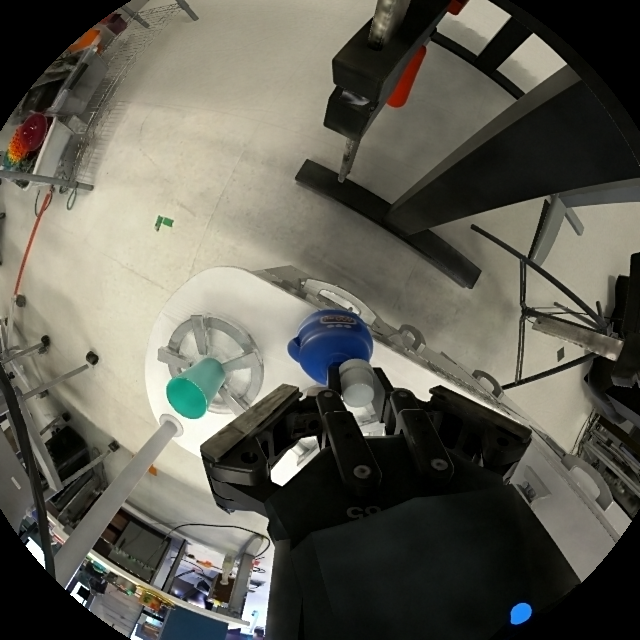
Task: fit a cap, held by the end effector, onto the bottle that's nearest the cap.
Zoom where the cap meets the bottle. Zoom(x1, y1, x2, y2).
zoom(310, 320, 410, 420)
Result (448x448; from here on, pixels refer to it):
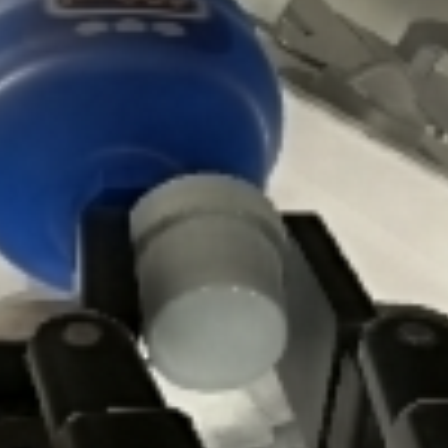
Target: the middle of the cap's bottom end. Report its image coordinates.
(201, 243)
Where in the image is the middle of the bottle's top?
(130, 242)
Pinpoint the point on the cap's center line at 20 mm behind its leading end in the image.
(213, 325)
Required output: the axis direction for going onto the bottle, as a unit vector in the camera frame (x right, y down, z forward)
[0.03, -0.23, 0.97]
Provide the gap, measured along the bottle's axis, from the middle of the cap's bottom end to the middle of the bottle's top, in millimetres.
6 mm
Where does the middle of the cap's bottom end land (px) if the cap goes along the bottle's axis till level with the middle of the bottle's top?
(197, 225)
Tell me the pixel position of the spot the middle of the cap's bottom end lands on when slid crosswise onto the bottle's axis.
(132, 260)
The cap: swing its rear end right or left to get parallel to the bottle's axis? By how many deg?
right, 2.2 degrees
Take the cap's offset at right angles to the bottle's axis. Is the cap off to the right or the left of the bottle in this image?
The right
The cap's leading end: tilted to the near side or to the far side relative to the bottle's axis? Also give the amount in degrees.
near side, 8.3 degrees
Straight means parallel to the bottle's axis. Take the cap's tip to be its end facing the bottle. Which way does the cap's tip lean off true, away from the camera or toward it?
Toward
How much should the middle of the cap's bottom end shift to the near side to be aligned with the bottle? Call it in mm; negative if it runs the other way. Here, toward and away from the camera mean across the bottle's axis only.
-1
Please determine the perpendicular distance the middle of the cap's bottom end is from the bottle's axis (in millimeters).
11 mm
